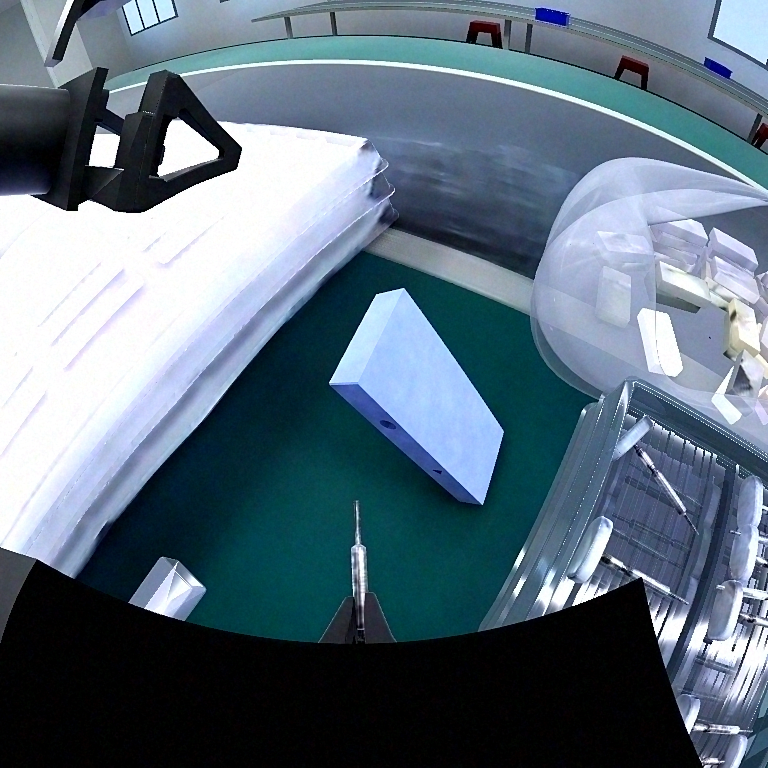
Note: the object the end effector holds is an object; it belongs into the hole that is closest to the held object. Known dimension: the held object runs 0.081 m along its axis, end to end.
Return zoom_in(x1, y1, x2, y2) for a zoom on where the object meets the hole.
zoom_in(270, 360, 500, 590)
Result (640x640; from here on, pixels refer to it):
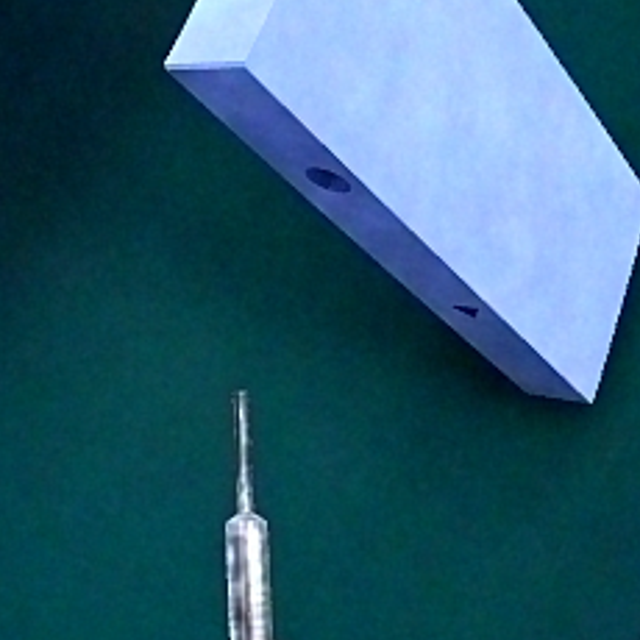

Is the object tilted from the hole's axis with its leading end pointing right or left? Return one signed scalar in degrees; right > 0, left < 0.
-25

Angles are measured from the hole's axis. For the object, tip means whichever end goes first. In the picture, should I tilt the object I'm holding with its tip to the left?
No

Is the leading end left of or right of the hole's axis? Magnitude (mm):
right, 0.2 mm
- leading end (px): x=240, y=389
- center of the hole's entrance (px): x=328, y=180
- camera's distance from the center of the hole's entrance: 16.5 cm
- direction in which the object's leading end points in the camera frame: [-0.06, -0.89, 0.46]
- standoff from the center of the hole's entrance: 34.8 mm
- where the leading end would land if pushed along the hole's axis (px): x=329, y=181
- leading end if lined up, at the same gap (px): x=239, y=389
